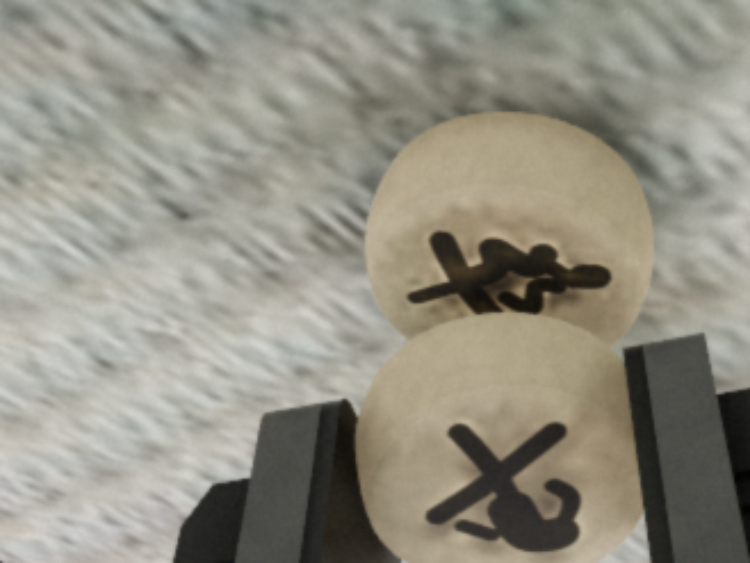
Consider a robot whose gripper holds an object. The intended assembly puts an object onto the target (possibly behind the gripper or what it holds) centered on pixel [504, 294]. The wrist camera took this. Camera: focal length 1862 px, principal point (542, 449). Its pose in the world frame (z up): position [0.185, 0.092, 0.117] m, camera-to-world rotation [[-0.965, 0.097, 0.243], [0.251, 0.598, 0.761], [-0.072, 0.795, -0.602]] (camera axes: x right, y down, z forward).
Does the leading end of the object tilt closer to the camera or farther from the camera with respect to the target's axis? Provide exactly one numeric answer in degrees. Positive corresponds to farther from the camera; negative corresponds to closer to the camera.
8
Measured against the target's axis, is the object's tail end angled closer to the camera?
yes
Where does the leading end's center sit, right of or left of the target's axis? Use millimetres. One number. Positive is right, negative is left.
0.8
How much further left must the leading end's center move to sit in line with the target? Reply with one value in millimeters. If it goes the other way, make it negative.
0.8
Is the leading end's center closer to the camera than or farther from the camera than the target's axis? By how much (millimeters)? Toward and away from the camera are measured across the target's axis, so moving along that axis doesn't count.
farther, 5.8 mm
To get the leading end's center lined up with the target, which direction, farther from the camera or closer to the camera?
closer
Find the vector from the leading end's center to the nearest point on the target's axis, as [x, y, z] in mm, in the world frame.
[-1.2, -5.7, 0.0]
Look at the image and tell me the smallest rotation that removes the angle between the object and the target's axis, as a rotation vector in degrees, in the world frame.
[-5, 9, 0]
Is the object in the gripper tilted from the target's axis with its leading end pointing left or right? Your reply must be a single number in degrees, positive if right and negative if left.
-7
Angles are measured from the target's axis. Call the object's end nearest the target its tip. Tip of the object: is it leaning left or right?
Left.
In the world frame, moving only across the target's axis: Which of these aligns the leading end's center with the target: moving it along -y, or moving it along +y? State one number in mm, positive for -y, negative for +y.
5.7
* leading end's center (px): (501, 409)
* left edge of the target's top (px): (366, 278)
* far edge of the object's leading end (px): (493, 504)
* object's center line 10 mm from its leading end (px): (506, 494)
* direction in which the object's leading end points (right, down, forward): [-0.06, -0.71, 0.70]
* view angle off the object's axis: 44°
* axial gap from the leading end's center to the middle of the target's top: 8.0 mm
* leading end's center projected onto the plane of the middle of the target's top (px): (509, 338)
